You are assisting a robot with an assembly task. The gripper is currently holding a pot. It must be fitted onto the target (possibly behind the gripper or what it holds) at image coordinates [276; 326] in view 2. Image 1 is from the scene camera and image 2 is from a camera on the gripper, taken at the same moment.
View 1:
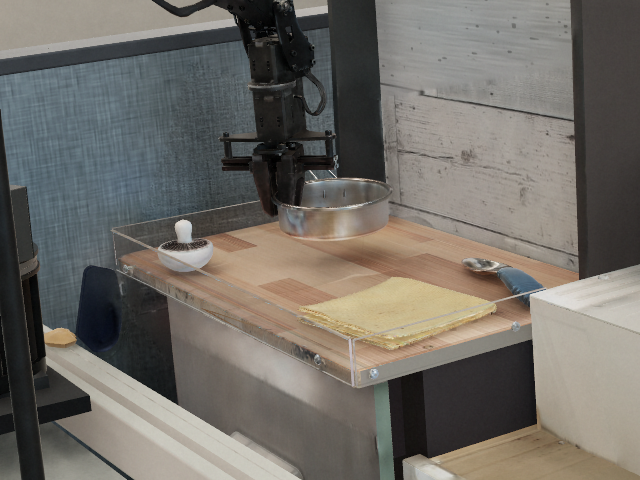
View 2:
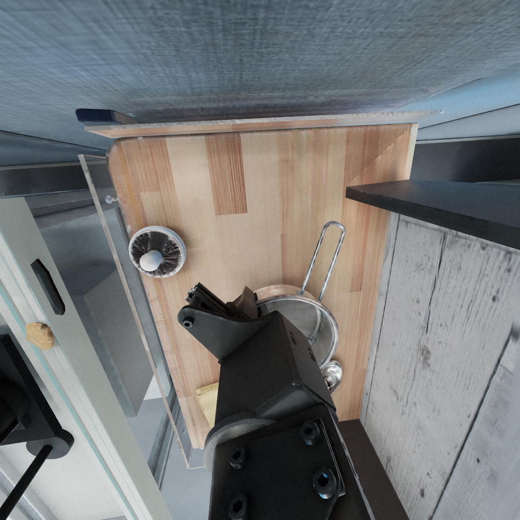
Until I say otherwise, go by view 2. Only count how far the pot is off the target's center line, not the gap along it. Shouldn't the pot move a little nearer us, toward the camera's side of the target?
No

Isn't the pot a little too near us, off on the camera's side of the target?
Yes

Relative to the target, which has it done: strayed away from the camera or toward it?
toward
